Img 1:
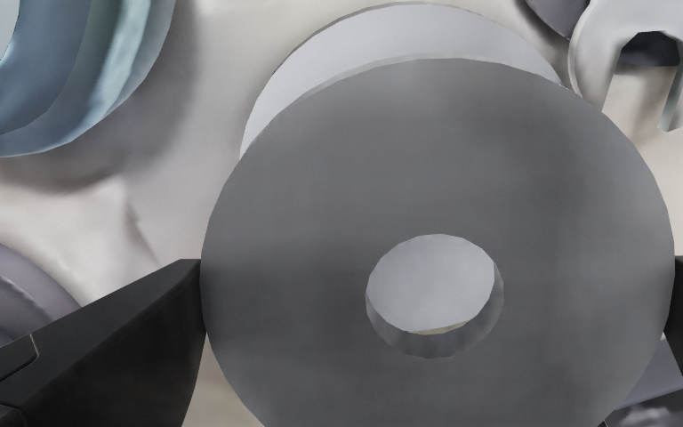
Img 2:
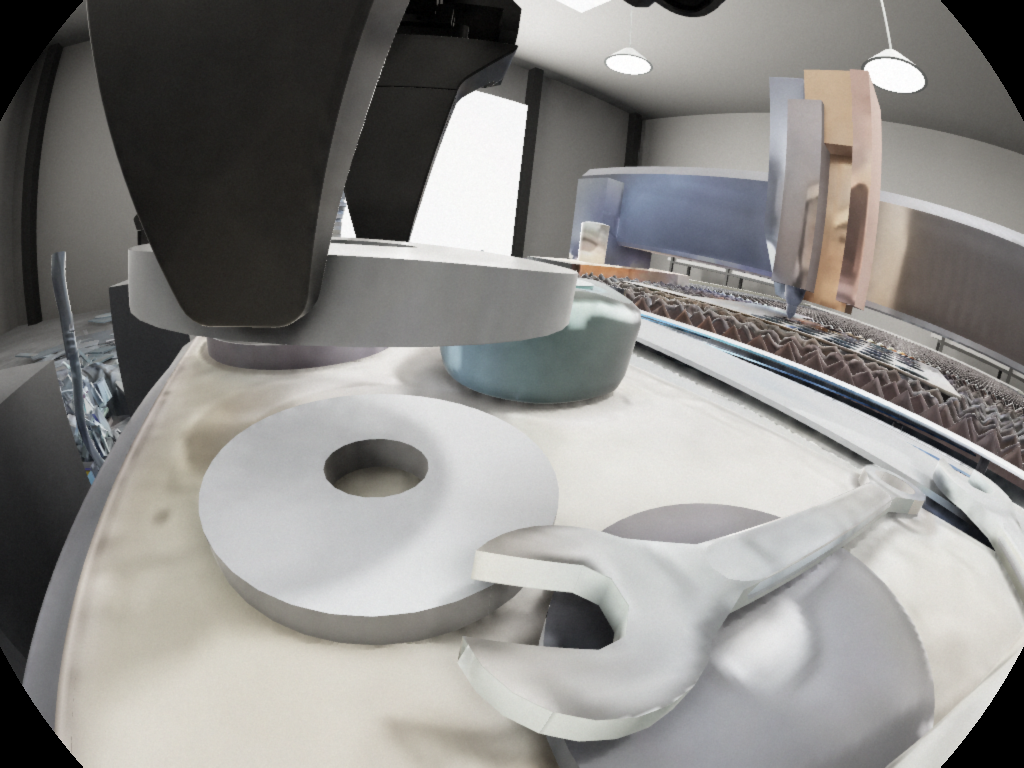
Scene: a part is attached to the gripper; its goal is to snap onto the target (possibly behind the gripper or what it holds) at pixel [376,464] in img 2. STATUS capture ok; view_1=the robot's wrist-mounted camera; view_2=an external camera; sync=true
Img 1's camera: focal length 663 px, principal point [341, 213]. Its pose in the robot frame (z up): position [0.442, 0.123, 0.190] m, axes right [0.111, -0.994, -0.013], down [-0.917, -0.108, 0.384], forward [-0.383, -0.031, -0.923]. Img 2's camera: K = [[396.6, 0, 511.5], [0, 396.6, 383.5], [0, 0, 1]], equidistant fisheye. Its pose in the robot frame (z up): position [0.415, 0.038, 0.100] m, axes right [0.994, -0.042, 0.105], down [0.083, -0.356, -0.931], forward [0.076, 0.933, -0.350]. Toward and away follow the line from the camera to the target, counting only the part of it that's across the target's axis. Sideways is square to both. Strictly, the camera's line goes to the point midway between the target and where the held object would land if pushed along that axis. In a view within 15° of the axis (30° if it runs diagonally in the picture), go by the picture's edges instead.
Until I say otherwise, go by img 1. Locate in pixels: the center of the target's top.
[410, 183]
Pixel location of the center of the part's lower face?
[429, 277]
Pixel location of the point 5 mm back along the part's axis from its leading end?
[432, 291]
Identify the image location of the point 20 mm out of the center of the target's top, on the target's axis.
[419, 220]
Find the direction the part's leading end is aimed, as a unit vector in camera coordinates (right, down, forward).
[0.02, -0.34, 0.94]
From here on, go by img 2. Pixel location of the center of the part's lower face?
[351, 286]
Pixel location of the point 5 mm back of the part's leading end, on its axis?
[353, 257]
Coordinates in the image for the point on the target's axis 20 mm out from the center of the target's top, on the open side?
[372, 371]
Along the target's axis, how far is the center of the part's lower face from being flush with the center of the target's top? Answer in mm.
36 mm
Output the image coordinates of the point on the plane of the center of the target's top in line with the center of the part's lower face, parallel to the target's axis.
[357, 464]
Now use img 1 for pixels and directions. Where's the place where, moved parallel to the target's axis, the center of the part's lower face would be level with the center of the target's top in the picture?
[411, 200]
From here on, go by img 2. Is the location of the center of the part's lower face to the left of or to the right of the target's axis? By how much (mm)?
4 mm left
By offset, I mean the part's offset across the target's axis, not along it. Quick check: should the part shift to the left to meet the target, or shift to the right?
It should shift to the right.
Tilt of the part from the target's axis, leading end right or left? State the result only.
Left
